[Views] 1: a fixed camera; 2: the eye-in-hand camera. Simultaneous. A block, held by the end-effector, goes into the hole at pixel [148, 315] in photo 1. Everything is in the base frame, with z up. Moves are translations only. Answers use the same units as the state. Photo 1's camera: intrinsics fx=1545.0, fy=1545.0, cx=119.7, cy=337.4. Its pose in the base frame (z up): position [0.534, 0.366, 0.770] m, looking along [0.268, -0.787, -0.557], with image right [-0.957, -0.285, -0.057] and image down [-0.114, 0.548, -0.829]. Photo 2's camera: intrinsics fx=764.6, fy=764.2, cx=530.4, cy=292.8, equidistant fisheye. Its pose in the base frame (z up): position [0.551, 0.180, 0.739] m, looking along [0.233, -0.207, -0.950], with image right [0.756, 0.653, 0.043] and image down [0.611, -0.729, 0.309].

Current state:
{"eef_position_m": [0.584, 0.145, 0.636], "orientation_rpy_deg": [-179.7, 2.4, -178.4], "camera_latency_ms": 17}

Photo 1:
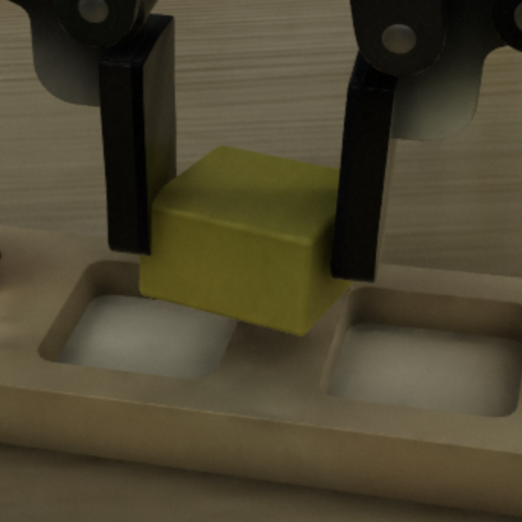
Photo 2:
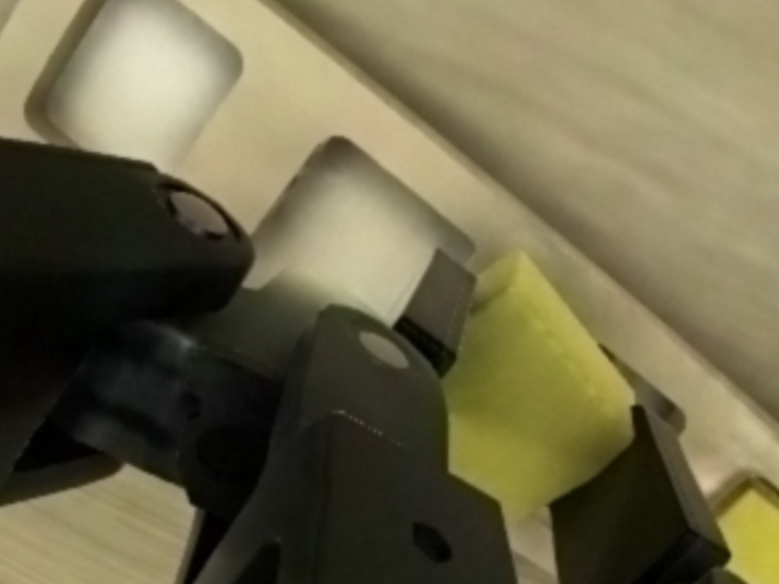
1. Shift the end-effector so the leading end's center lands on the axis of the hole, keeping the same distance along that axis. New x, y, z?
[0.606, 0.137, 0.636]

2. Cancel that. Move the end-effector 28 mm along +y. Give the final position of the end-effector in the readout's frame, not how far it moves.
[0.584, 0.173, 0.636]
